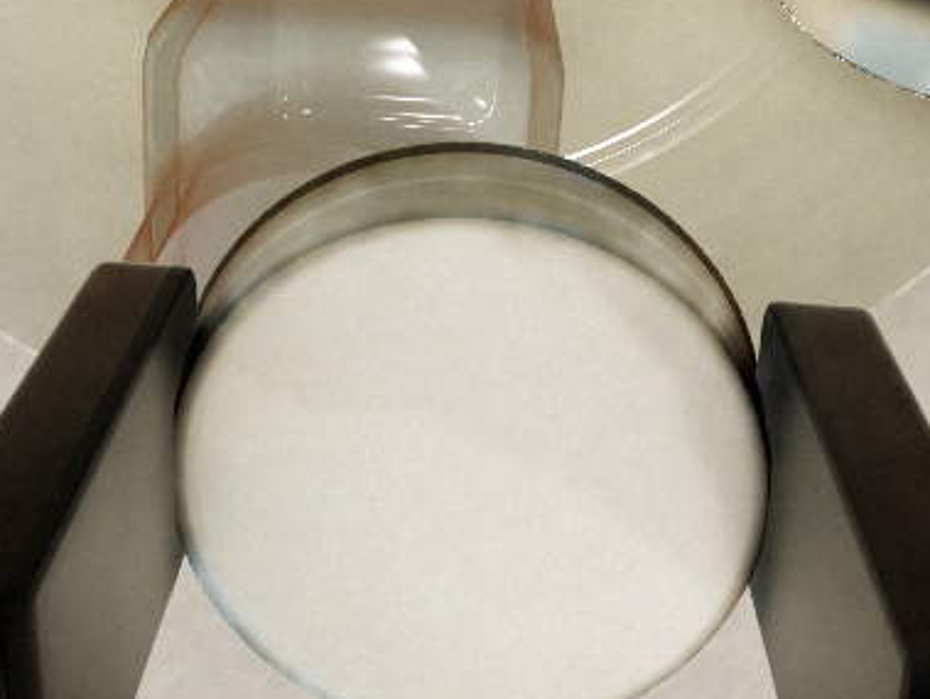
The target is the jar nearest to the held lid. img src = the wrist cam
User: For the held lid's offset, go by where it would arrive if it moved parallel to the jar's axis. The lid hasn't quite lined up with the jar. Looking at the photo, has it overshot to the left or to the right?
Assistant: It has overshot to the right.

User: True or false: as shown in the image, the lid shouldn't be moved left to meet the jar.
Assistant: False

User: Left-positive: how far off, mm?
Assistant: -12.1 mm

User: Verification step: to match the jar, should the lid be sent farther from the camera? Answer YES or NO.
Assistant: YES

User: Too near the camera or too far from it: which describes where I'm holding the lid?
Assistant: Too near the camera.
